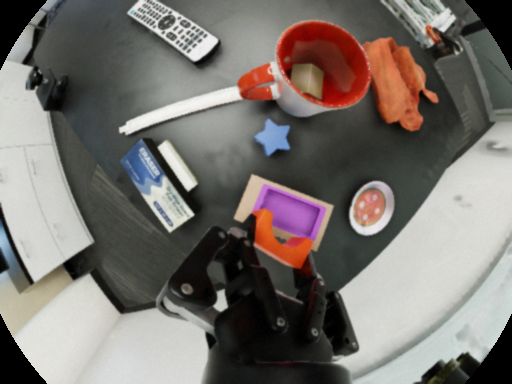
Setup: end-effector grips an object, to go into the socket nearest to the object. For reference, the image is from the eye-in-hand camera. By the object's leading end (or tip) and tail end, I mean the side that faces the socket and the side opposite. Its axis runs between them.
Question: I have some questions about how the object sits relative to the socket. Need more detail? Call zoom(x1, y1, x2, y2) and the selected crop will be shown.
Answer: zoom(170, 160, 330, 320)
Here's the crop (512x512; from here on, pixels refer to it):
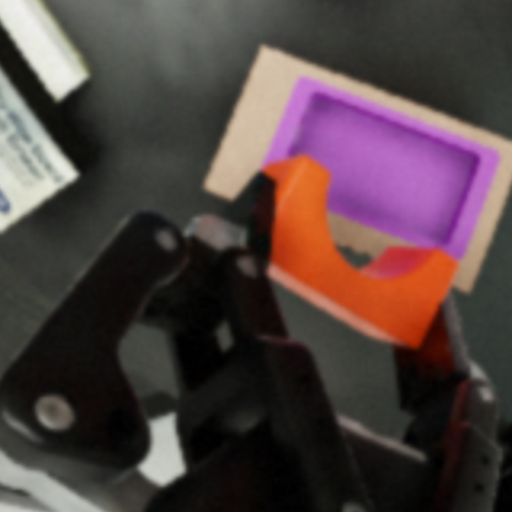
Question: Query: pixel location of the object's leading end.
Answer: (319, 253)
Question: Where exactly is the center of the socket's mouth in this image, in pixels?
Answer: (381, 168)
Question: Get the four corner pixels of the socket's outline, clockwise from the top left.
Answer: (313, 89), (482, 155), (448, 246), (277, 179)
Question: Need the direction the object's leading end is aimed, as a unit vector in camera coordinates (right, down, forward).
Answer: [-0.36, 0.18, 0.92]
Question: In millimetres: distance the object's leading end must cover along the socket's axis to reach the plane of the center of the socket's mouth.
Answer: Can't tell exactly when looking along the axis: probably 17 to 40 mm. A look from the side would settle it.
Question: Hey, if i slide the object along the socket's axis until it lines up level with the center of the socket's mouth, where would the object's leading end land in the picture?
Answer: (321, 246)
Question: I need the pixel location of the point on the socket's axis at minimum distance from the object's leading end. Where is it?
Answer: (386, 163)
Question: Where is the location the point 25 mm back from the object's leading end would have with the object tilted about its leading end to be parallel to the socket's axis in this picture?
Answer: (317, 261)
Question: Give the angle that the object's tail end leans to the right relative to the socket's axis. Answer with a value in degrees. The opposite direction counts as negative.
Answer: 27
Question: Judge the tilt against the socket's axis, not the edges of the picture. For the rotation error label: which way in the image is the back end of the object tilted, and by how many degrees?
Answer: Right, 27°
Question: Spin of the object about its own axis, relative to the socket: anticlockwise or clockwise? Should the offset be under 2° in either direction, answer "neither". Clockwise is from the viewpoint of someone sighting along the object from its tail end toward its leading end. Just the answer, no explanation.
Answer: Clockwise
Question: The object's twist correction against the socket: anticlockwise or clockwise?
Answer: The twist correction is anticlockwise.
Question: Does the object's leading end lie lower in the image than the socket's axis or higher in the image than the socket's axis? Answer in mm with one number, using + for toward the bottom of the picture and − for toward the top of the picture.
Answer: 28
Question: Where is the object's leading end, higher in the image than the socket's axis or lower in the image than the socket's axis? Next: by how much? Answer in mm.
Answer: Lower, 28 mm
